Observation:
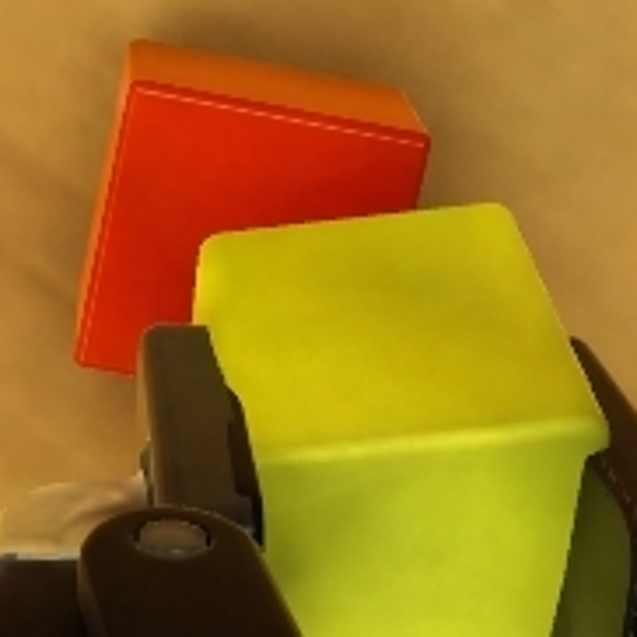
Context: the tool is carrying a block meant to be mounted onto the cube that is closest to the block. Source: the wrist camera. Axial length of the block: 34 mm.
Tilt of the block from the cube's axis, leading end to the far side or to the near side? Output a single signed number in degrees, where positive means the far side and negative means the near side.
-16
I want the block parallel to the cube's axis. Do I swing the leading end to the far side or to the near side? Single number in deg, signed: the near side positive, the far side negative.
-16
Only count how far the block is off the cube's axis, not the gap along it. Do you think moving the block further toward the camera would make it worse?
No
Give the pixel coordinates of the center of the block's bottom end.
x=337, y=342
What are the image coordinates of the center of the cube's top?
x=251, y=254
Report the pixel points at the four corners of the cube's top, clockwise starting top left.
x=127, y=79, x=436, y=136, x=371, y=423, x=72, y=369
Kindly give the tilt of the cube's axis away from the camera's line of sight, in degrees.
16°
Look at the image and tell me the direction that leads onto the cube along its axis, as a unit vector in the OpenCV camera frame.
[0.04, -0.21, 0.98]
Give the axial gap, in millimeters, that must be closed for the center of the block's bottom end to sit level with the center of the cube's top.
22.7 mm
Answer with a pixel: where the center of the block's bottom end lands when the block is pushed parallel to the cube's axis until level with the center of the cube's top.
x=314, y=275
